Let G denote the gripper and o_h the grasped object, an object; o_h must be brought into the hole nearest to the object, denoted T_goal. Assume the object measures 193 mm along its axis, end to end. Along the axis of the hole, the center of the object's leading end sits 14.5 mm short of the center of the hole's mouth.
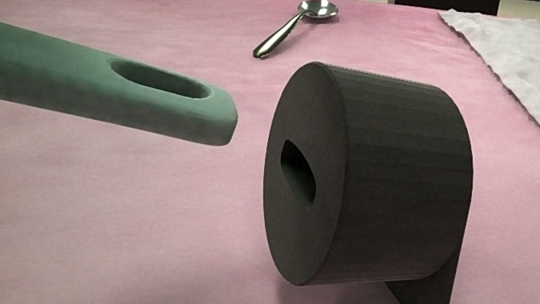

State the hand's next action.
Tilt the object's back end 8° down in the image and 4° away from the camera, pivoting on its leading end. Shift the object 10.2 mm down in the image and 1.3 mm towards the camera. Then slide it straight in.

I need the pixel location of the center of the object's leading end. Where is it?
[231, 117]

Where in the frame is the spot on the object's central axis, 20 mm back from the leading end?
[121, 87]

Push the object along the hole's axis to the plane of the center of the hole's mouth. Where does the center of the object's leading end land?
[299, 125]

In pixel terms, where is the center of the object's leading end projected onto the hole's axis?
[227, 167]
